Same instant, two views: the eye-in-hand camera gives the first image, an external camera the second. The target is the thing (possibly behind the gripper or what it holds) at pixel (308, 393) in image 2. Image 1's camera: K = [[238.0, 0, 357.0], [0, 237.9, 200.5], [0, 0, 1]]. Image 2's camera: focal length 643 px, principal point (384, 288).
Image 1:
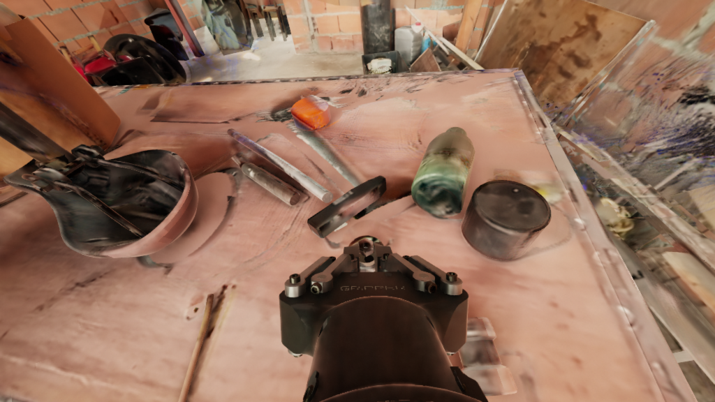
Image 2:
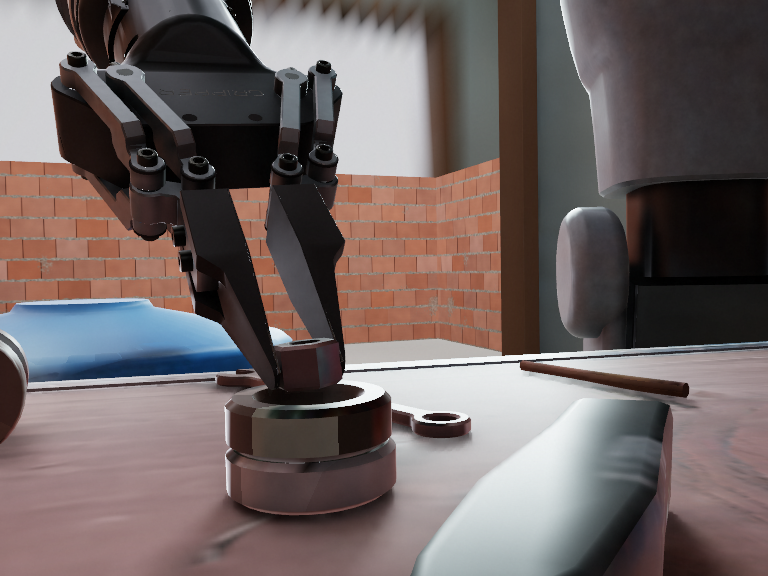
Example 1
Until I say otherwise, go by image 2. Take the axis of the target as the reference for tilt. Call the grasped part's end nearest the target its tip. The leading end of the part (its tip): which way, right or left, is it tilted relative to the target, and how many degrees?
Right, 5°
